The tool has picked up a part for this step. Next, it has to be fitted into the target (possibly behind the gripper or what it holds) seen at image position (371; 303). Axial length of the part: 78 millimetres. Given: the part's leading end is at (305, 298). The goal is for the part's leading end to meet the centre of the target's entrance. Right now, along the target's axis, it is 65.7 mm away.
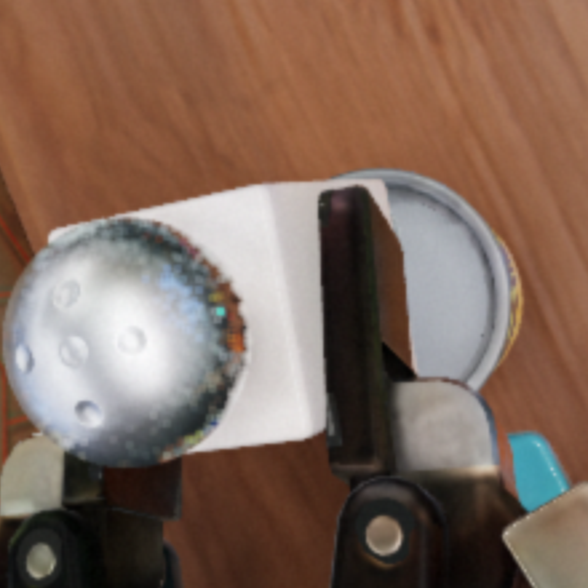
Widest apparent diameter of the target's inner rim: 242 px
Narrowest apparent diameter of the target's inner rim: 236 px
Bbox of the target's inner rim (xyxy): [257, 182, 494, 422]
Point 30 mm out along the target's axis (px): (338, 305)
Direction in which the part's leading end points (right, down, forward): [0.32, -0.09, 0.94]
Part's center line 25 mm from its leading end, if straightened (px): (254, 299)

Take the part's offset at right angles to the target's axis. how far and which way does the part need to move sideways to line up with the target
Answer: 3.7 mm left

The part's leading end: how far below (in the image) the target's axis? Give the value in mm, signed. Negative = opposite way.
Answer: -1.5

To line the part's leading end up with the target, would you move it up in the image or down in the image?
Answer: Down

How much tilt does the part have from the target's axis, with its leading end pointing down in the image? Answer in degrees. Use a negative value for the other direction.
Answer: -3.5
